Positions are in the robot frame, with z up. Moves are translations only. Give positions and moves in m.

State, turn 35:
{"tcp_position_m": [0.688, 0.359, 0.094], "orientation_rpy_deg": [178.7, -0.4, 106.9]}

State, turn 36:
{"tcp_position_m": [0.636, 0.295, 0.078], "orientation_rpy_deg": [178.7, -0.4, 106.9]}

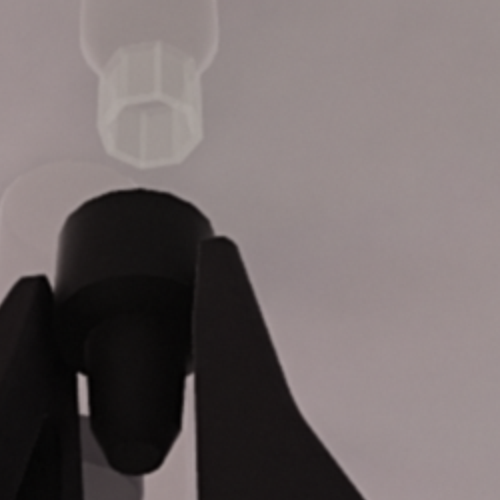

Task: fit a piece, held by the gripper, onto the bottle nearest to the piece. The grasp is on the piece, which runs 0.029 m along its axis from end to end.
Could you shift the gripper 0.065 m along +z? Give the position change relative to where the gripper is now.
[0.000, 0.000, 0.065]
